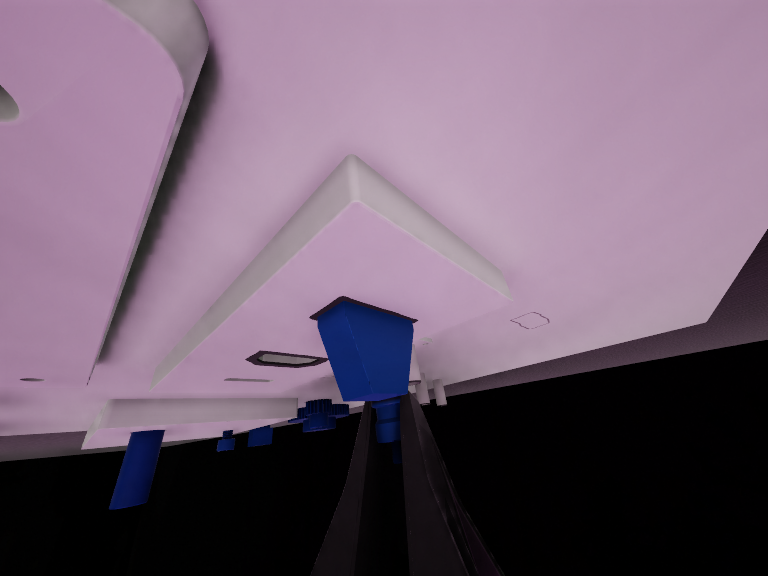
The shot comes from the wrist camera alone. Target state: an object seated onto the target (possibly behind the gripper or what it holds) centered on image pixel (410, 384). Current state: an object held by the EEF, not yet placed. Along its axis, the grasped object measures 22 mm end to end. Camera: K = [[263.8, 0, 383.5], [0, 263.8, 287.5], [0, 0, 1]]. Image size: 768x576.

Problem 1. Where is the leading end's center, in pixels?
(388, 395)

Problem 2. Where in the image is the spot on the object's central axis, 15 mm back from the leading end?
(395, 440)

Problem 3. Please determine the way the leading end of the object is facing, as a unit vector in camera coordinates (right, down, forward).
[-0.15, -0.89, 0.43]

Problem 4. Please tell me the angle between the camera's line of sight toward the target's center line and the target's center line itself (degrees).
82

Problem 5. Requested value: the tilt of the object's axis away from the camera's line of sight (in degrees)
87

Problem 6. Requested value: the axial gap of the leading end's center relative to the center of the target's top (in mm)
3.0

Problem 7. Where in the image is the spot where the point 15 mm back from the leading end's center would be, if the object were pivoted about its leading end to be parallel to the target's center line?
(393, 441)

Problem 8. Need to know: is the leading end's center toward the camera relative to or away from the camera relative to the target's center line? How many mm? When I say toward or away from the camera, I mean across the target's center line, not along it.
Can't tell exactly from this view: somewhere between 5.0 mm toward and 6.0 mm away. A closer look or another angle would help.

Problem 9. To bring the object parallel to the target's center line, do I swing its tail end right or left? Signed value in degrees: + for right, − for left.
-1

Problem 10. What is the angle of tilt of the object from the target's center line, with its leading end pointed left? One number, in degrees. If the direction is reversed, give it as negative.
1

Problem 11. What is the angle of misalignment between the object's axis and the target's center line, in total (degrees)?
4
